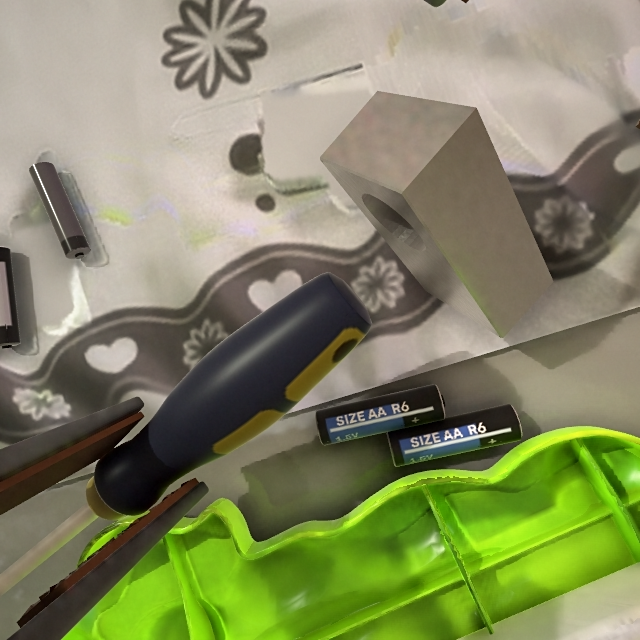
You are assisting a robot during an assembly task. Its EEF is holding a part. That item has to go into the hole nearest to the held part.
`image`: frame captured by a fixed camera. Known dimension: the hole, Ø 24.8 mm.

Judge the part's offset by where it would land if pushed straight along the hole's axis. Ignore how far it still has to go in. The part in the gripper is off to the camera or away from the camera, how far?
To the camera, 4 mm.
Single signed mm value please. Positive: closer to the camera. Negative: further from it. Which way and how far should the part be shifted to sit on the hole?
-4
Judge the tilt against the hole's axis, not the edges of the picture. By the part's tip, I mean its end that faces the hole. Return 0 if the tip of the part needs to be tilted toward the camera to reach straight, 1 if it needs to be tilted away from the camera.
1
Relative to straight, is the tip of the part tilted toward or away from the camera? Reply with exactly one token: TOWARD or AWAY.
TOWARD
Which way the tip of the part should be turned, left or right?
It should be turned to the left.
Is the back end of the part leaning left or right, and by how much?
Left, 9°
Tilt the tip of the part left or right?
Left
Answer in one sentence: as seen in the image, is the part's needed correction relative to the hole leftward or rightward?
Its needed correction is leftward.
